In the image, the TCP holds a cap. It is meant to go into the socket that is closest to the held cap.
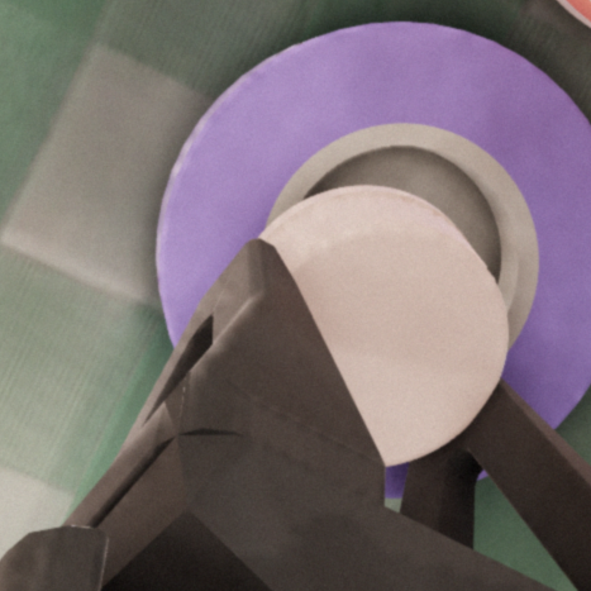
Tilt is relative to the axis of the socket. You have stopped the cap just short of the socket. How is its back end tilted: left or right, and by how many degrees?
Right, 2.6°
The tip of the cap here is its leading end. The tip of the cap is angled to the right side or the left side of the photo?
It is angled to the left side.
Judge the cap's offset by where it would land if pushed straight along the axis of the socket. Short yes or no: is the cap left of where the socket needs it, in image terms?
Yes
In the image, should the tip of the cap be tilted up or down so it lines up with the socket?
down
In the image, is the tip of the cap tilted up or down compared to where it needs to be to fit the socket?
up
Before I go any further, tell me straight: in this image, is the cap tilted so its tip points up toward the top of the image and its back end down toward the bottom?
Yes
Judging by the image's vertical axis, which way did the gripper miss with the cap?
Down
